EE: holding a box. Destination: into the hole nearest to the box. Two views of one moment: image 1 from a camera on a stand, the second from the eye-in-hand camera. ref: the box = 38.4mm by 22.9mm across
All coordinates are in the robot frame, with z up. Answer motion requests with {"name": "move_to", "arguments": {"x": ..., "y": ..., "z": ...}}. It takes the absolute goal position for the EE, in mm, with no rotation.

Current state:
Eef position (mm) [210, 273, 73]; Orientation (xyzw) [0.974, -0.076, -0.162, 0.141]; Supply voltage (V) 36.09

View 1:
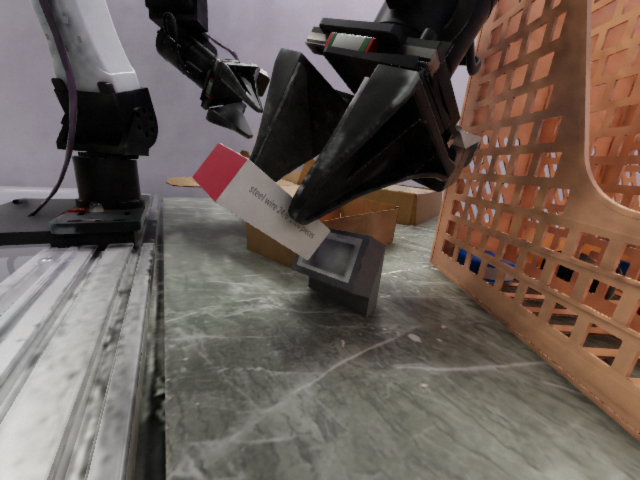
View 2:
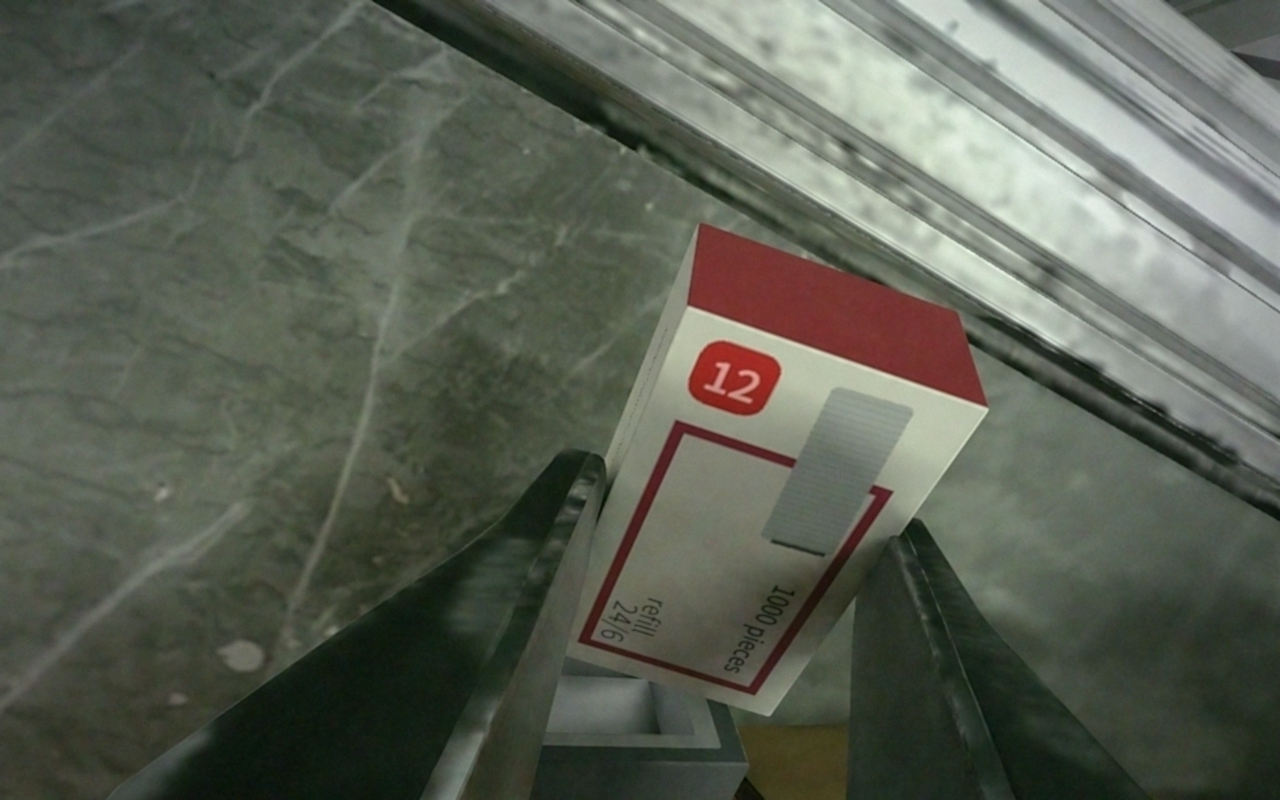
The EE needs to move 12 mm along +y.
{"name": "move_to", "arguments": {"x": 210, "y": 285, "z": 73}}
